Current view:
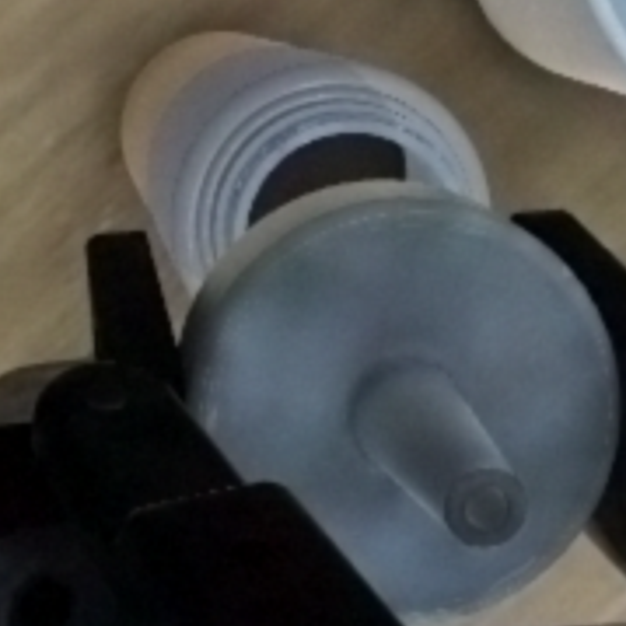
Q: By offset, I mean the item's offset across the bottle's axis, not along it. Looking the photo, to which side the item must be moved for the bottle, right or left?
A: Right
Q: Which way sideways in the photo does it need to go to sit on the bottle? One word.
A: right
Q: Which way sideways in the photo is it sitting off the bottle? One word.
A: left
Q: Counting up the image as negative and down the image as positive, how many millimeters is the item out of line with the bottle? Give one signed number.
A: +2.5 mm
